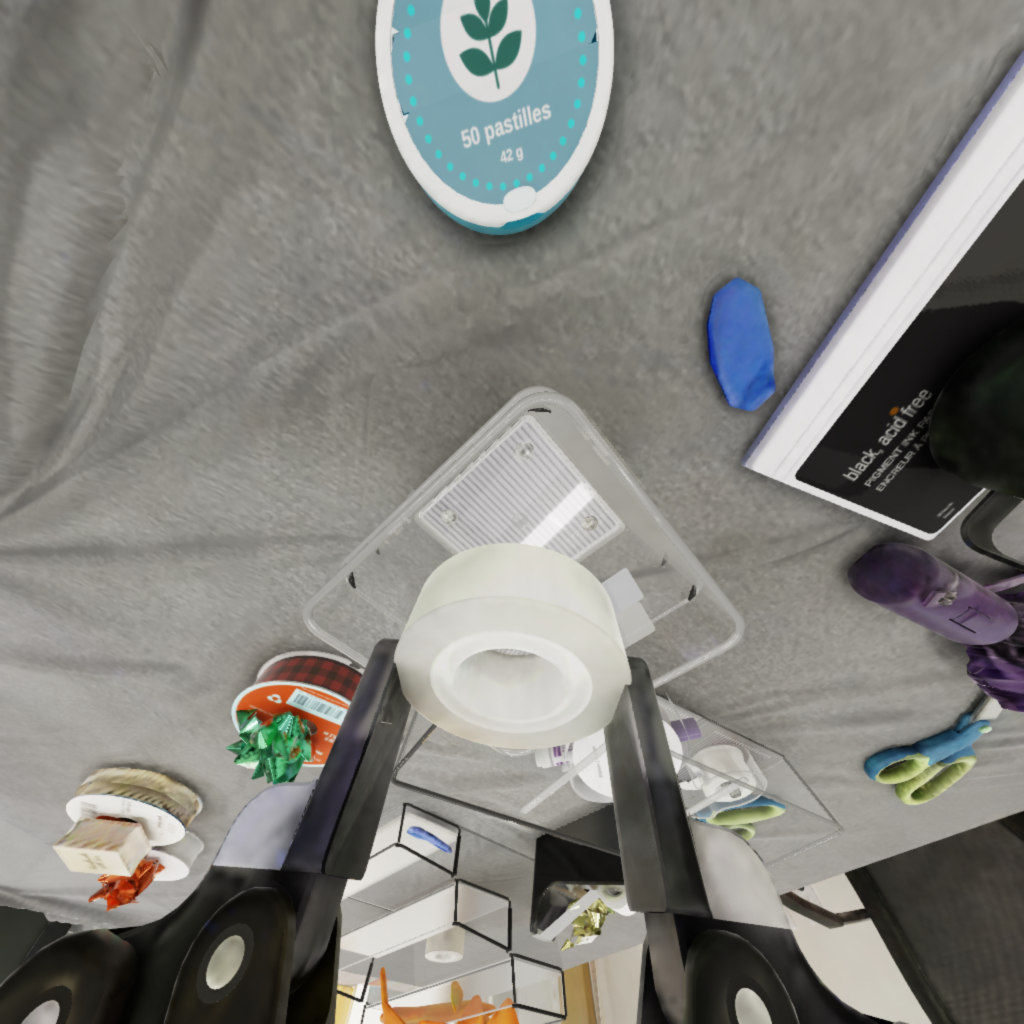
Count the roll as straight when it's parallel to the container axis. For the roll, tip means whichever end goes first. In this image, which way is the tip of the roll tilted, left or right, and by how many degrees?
Right, 5 degrees
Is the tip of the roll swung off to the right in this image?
Yes.
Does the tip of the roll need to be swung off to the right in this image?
No.
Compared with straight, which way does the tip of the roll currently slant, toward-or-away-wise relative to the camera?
Toward the camera
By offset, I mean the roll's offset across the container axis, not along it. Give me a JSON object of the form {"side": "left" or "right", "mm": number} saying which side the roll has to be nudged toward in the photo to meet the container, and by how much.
{"side": "right", "mm": 4}
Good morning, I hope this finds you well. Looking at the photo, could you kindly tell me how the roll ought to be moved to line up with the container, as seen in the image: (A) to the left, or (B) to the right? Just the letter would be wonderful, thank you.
B
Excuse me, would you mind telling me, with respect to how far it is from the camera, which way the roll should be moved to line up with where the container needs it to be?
Farther from the camera
